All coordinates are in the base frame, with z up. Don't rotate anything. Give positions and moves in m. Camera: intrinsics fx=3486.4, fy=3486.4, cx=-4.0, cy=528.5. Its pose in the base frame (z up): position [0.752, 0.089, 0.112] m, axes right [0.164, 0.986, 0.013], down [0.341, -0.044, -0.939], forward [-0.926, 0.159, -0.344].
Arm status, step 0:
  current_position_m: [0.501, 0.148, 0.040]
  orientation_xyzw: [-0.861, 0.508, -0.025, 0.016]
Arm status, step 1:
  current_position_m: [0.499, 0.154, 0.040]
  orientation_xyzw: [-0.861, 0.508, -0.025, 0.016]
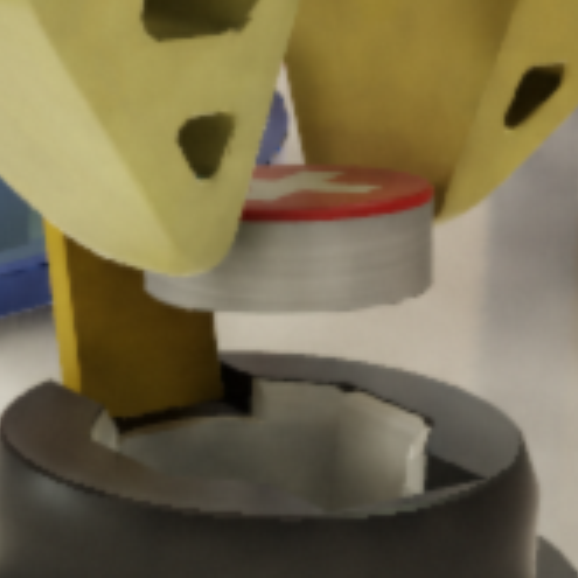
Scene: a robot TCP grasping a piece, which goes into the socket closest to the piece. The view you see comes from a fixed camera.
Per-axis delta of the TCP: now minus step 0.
[-0.002, 0.006, 0.000]

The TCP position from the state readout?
[0.499, 0.154, 0.040]
